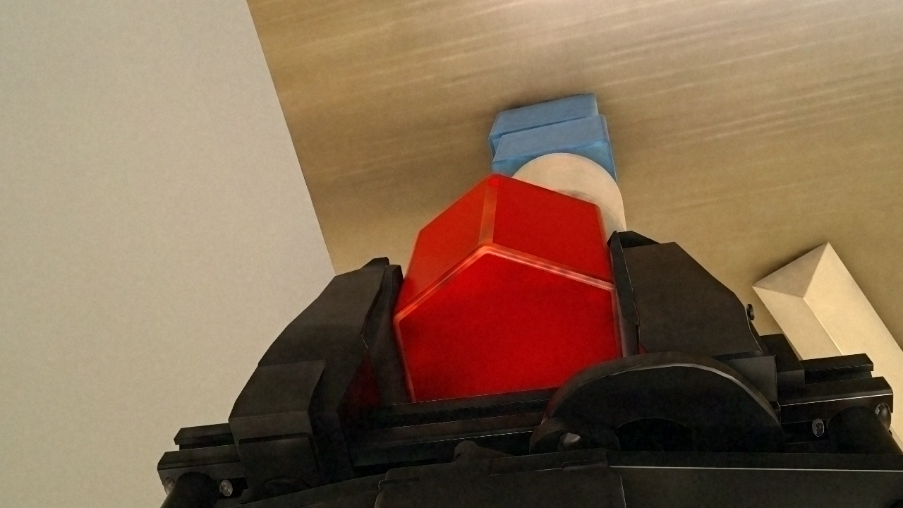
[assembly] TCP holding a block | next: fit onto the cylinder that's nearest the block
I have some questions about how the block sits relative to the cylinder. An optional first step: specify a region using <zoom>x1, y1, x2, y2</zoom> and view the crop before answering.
<zoom>310, 100, 680, 470</zoom>
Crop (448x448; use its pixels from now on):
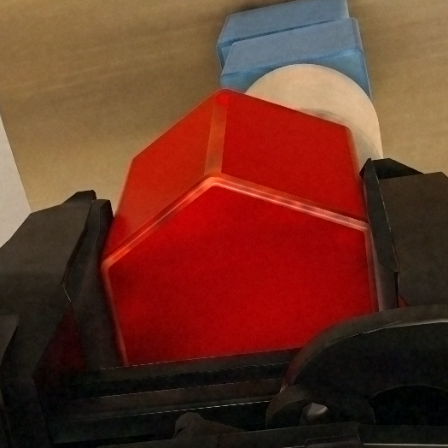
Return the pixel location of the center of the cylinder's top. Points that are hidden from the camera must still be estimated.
(301, 188)
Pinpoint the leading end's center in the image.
(247, 201)
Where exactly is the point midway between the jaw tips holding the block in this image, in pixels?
(243, 244)
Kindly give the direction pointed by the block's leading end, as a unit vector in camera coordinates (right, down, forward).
[0.09, -0.38, 0.92]
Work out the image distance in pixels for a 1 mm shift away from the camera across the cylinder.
5.3
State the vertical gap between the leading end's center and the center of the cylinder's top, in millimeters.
3.3 mm
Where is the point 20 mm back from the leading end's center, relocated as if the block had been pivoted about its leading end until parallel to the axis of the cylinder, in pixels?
(237, 251)
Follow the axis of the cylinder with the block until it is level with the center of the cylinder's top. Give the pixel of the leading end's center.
(248, 193)
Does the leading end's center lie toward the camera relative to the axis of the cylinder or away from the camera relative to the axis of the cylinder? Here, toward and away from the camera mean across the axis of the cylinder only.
Away
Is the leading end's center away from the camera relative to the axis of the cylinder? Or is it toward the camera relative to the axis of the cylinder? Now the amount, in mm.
Away, 2.3 mm
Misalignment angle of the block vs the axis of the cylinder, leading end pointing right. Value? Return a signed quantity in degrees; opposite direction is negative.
-3
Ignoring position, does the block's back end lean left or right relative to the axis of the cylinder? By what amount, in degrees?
Right, 3°
